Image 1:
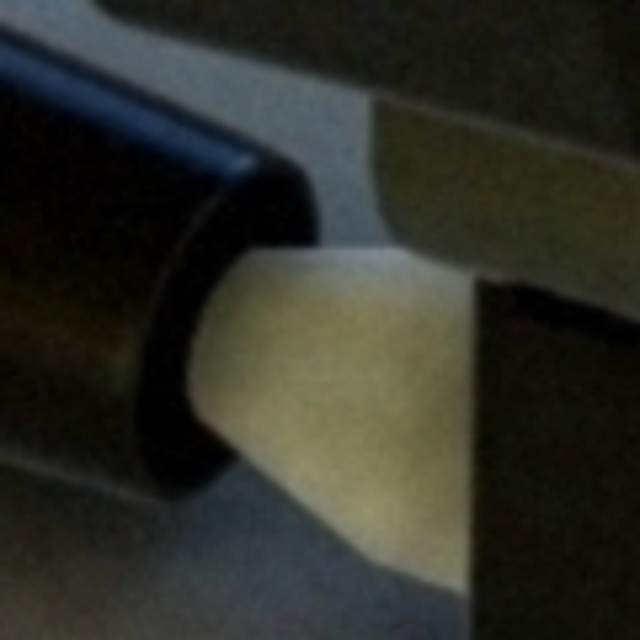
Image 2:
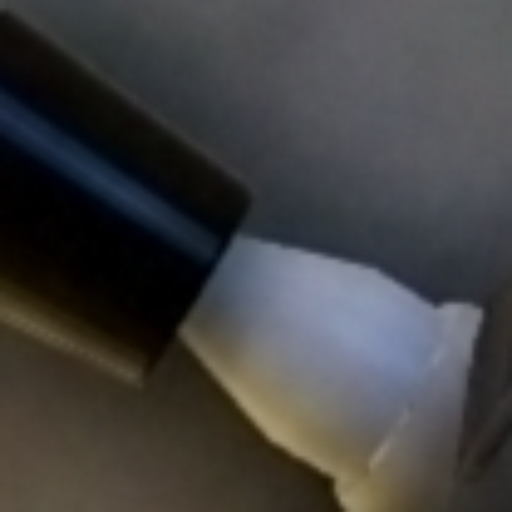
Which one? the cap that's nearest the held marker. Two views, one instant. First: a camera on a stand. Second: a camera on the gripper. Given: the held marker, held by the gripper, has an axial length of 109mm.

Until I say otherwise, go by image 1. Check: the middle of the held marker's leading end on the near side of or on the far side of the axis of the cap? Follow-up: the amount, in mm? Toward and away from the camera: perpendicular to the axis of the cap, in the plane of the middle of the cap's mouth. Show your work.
Image 1: leading end at (236, 334), cap at (224, 329)
Image 2: leading end at (205, 282), cap at (196, 288)
Let g be the gap along the axis, d the offset away from image 1's camera, and s the offset downward in image 1
s ≈ 0.0 mm
In image 1 it looks 0.6 mm out along the axis: 0.91 g + 0.42 d = 0.6
In image 2 it looks -0.7 mm across the axis (down is positive): -0.97 d + 0.24 s = -0.7
Solving: g = 0.3 mm, d = 0.7 mm
=> Far side, 0.7 mm
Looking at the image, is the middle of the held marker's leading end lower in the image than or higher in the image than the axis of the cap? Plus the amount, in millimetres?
0.0 mm
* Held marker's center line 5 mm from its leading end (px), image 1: (334, 370)
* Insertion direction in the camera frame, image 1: [-0.86, -0.31, 0.41]
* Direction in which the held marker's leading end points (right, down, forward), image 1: [-0.86, -0.31, 0.41]
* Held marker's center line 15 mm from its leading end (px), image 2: (378, 389)
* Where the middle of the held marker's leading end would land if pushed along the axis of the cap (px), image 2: (201, 280)
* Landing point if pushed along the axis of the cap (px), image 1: (230, 332)
